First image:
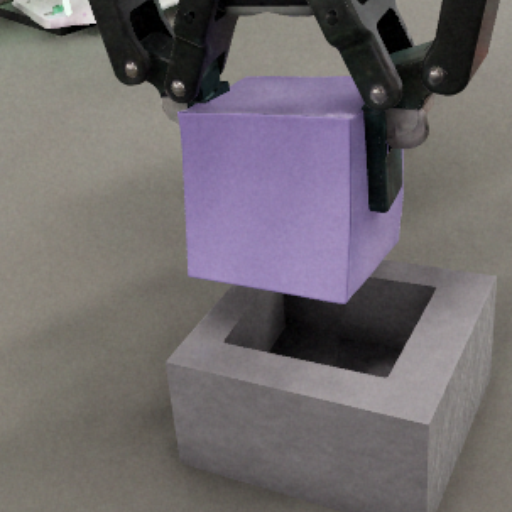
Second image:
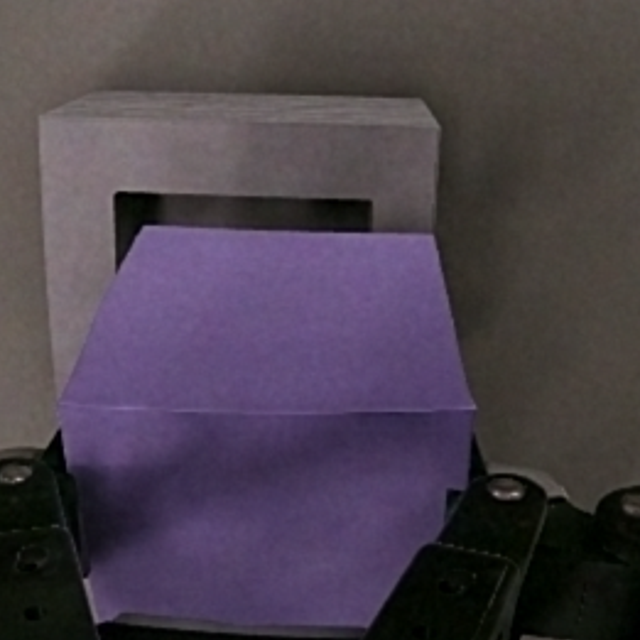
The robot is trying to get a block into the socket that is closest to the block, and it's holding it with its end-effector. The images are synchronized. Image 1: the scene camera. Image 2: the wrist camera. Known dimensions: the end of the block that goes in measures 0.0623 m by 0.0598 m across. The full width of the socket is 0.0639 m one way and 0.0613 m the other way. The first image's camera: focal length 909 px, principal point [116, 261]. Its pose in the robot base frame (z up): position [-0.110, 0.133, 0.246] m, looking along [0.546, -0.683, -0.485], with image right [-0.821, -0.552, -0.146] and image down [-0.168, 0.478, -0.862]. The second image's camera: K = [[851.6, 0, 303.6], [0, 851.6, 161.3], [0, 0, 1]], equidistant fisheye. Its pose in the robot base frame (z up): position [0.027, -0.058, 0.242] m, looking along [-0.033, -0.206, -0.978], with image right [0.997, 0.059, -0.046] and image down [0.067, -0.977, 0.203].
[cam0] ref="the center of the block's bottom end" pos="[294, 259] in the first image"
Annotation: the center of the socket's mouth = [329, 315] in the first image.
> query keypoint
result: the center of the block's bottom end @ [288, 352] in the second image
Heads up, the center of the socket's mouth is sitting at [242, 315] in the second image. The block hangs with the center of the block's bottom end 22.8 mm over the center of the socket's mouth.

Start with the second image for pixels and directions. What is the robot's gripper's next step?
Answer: Tilt the block's back end 7 degrees toward the viewer, pivoting on its leading end. Move the block 12.3 mm to the left and 3.6 mm away from the viewer. Then guide it straight in.
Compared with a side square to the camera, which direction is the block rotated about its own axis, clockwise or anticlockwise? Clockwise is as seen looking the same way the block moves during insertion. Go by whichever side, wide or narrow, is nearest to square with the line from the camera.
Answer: Anticlockwise
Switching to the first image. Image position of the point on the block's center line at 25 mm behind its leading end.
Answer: [293, 196]
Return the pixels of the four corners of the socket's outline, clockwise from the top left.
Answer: [282, 262], [437, 287], [387, 378], [218, 341]
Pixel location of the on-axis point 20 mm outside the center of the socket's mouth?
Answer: [328, 269]
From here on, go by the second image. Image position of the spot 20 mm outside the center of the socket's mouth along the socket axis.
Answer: [231, 348]
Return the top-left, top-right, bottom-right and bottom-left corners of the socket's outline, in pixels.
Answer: [112, 190], [380, 200], [368, 430], [123, 417]
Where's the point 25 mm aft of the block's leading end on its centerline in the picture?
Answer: [280, 419]
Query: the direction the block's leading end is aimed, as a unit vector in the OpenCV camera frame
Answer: [0.05, -0.32, 0.95]
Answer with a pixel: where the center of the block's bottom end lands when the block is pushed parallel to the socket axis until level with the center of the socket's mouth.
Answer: [294, 313]
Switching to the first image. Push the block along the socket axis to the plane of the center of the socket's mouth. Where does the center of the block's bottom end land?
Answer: [297, 310]
